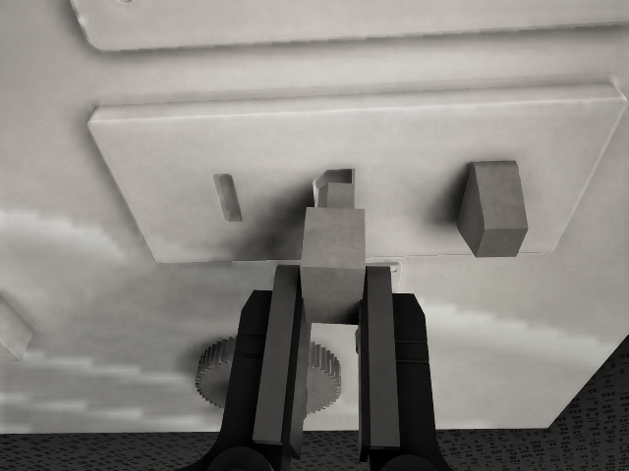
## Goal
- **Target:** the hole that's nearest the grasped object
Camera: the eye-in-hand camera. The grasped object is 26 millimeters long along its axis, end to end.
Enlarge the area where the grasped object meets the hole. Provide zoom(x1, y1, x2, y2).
zoom(220, 120, 460, 360)
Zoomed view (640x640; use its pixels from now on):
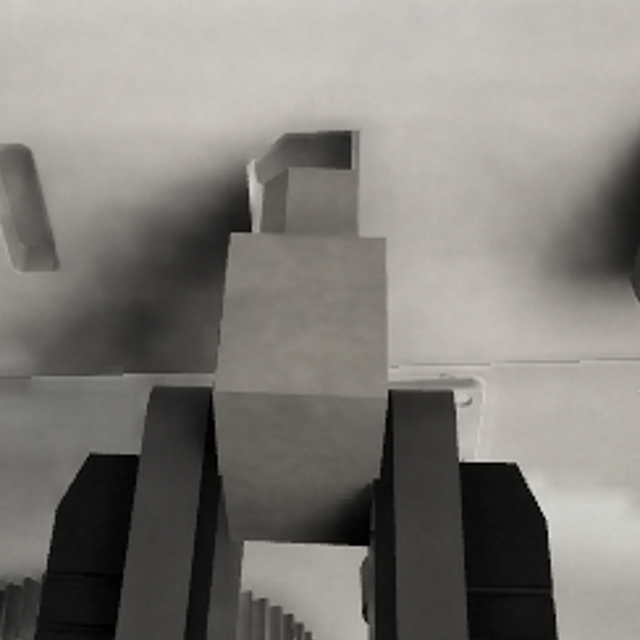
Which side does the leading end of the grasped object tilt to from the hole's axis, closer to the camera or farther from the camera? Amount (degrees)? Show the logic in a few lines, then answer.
If it were straight, the grasped object would be seen about 44° from end-on
It's seen about 46° from end-on
Its tail end leans 46 - 44 = 2° farther from the camera, so its leading end points closer to the camera
=> closer, 2 degrees
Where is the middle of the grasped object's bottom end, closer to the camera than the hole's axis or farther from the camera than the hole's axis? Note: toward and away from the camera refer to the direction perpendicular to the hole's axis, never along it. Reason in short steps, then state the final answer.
Leading end at [310, 235], hole at [304, 209]
Gap along the axis ≈ 5.8 mm
Pushed straight in, it lands at [308, 192]
Its miss has a component of 17.2 px closer to the camera
Scale that way ≈ 7.79 px/mm
Offset = 17.2 / 7.79 = 2.2 mm
=> closer
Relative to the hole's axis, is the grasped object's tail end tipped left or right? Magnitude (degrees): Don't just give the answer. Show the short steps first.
Leading end at [310, 235]
20 mm back along its center line: [301, 414]
If it were straight, that would be at [315, 409]
The difference has a component of 14.1 px left
At about 12.52 px/mm, that's 14.1 / 12.52 = 1.1 mm
Its tail end leans asin(1.1 / 20) = 3° that way, so its leading end points right
=> left, 3 degrees
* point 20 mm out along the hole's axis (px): [308, 371]
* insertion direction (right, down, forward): [0.01, -0.74, 0.68]
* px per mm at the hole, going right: 10.5
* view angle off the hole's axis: 43 degrees
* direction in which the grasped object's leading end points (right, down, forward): [0.06, -0.76, 0.65]
